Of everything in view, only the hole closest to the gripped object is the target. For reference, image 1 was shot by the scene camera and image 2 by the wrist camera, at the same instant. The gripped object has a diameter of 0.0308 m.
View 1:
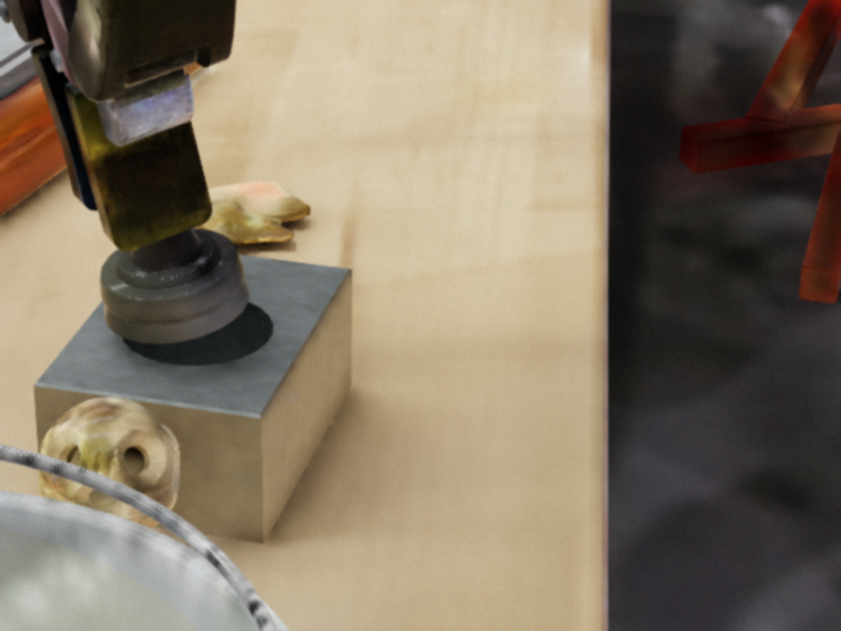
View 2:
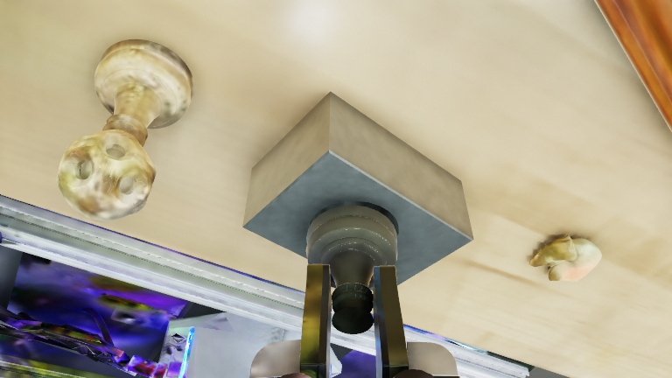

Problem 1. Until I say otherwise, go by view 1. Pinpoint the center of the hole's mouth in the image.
(197, 328)

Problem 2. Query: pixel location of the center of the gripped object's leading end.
(177, 303)

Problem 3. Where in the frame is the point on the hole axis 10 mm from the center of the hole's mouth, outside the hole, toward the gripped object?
(196, 287)

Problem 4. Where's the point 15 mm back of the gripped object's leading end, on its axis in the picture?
(164, 242)

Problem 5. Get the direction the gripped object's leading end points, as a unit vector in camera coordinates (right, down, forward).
[0.11, 0.84, 0.53]

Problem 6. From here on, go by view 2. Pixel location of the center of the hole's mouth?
(353, 231)

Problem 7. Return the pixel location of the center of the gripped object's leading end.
(351, 240)

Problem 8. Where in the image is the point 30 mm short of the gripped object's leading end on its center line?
(352, 309)

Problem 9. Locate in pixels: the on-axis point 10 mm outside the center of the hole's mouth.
(353, 254)

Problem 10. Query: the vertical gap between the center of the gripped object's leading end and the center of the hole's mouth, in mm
7.4 mm

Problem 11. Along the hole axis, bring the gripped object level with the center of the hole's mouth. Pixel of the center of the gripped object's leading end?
(351, 223)

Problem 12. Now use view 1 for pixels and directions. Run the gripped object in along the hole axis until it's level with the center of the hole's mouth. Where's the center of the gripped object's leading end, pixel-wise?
(178, 334)

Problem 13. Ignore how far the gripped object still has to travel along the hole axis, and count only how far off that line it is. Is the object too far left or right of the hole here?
left

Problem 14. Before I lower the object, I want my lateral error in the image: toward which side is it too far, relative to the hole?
The left.

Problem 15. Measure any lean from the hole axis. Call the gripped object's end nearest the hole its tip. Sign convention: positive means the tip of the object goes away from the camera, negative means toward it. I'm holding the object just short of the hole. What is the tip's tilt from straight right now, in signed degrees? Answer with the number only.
3

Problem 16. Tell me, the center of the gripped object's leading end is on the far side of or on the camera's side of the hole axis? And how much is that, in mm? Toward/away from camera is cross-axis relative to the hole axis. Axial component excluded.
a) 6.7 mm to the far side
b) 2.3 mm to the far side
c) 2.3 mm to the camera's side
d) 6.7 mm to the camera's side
c

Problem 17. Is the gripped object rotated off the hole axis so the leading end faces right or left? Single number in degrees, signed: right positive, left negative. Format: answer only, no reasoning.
8

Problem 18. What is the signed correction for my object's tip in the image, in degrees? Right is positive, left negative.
-8°

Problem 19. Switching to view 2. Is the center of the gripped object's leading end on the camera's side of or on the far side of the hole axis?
Camera's side

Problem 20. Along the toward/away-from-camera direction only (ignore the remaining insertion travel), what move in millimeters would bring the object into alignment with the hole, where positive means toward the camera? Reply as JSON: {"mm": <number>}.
{"mm": -4.6}
